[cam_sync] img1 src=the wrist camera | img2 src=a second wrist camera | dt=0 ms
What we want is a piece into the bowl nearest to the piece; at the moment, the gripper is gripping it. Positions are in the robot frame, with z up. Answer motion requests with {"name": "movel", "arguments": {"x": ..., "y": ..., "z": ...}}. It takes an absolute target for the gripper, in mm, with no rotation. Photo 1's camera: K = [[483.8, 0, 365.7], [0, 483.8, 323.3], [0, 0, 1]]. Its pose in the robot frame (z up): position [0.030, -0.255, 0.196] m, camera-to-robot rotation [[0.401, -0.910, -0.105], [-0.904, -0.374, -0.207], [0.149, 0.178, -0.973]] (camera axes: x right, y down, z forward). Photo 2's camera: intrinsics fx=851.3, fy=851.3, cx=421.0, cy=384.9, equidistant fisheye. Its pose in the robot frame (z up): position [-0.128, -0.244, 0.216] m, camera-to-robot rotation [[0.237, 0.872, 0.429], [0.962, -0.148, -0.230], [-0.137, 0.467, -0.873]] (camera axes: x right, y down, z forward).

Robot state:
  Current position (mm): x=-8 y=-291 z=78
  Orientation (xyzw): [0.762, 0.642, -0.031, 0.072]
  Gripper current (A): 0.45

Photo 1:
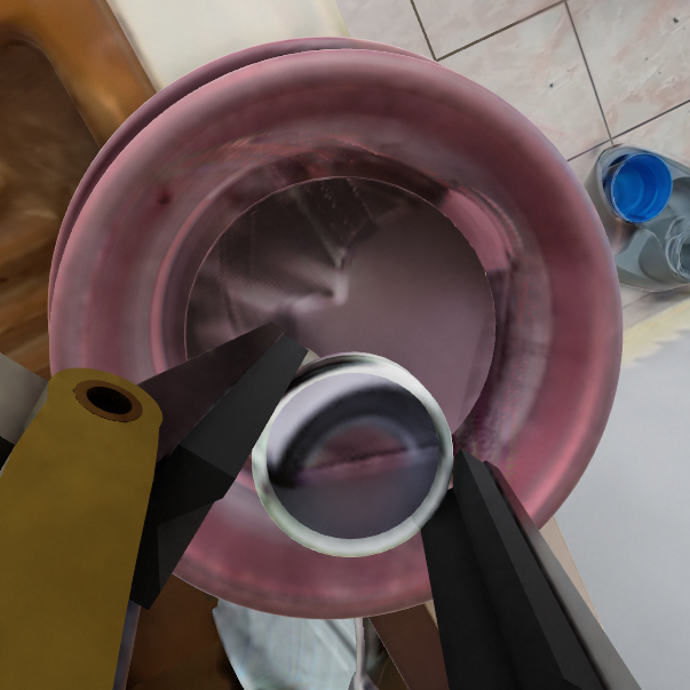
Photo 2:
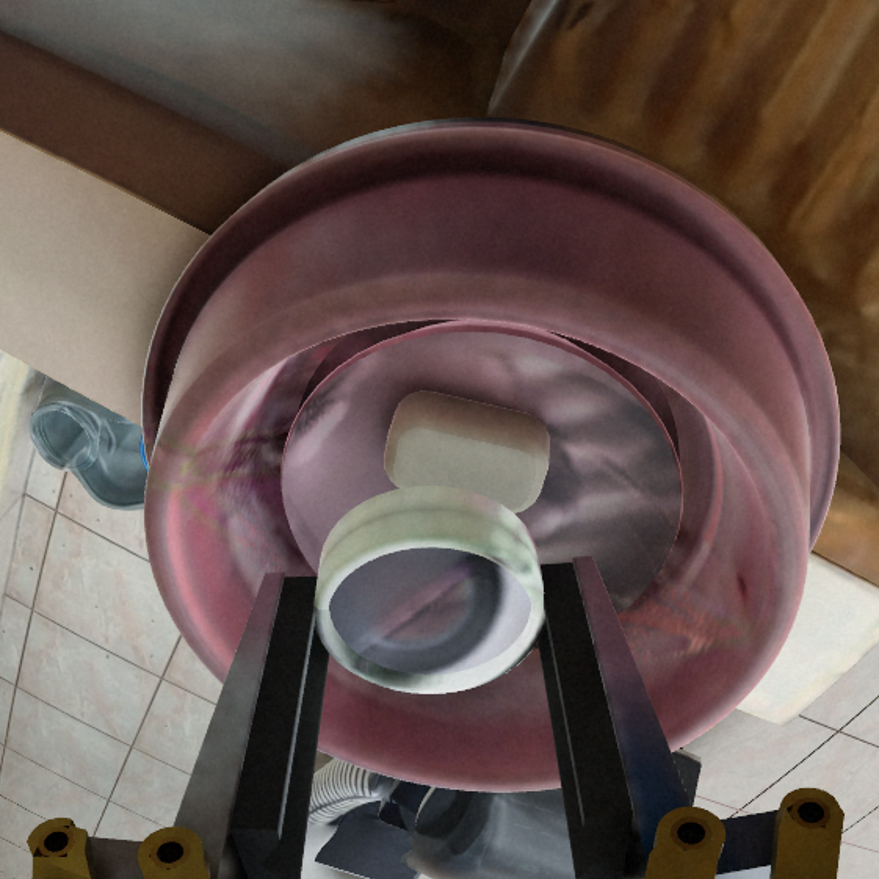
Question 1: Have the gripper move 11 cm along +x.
{"name": "movel", "arguments": {"x": 102, "y": -291, "z": 78}}
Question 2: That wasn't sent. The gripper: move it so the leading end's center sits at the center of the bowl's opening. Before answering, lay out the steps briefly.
Now at x=-8 y=-291 z=78
Move by x=20 y=3 z=-10
x: -8 + 20 = 12
y: -291 + 3 = -288
z: 78 - 10 = 68
So: {"name": "movel", "arguments": {"x": 12, "y": -288, "z": 68}}
